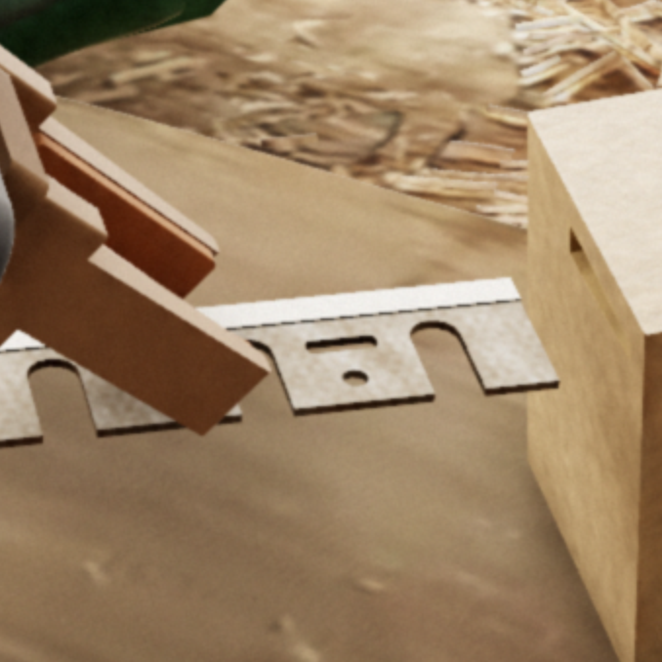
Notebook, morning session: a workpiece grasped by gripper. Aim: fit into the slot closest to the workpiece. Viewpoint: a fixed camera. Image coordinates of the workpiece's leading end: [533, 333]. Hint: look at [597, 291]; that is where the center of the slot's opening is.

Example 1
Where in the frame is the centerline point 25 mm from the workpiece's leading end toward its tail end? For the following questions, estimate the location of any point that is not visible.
[365, 350]
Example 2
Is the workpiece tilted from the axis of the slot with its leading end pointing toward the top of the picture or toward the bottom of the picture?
down
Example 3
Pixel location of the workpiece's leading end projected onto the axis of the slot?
[530, 303]
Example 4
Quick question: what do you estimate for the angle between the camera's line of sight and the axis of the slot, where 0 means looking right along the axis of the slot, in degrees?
76
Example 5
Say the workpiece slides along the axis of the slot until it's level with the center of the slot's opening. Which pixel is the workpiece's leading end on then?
[600, 320]
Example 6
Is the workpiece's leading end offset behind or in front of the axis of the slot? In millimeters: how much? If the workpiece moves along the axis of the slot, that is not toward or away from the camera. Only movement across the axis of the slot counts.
1.3 mm behind
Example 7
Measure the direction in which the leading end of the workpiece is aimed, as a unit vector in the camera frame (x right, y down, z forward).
[0.97, -0.10, 0.23]
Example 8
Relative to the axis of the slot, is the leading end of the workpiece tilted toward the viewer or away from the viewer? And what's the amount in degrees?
4° away
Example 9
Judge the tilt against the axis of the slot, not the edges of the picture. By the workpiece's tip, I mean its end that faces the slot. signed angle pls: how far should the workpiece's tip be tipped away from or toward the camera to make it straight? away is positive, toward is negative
-4°
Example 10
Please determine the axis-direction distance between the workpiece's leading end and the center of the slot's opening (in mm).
10.0
